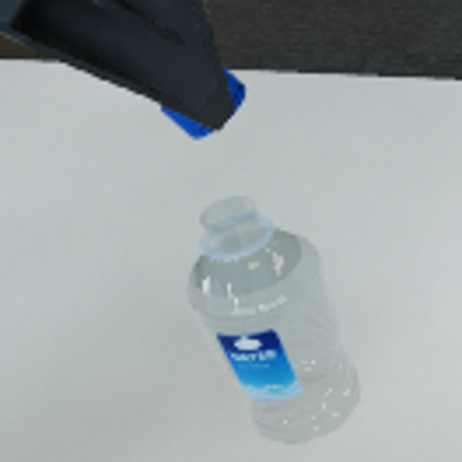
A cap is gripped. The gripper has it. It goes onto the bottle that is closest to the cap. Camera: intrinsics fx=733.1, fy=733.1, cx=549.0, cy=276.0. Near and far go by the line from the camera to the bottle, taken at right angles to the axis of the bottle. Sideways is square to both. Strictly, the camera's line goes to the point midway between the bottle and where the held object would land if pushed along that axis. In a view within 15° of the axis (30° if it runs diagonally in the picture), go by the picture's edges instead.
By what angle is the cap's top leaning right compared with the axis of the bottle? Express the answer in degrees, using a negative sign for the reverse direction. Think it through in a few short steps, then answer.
Bottom at (218,111)
10 mm back along its center line: (198,93)
If it were straight, that would be at (209,88)
The difference has a component of 11.9 px left
At about 2.68 px/mm, that's 11.9 / 2.68 = 4.4 mm
Its top leans asin(4.4 / 10) = 26° that way, so its bottom points right
=> -26
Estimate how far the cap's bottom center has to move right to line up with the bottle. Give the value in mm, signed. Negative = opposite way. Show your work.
Bottom at (218,111), bottle at (227,212)
Gap along the axis ≈ 42.3 mm
Pushed straight on, it lands at (251,196)
Its miss has a component of 27.8 px right
Scale that way ≈ 2.42 px/mm
Offset = 27.8 / 2.42 = 11.5 mm
=> -11.5
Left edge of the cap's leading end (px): (190,136)
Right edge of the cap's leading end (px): (246,86)
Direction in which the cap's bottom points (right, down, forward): [0.46, 0.54, 0.70]
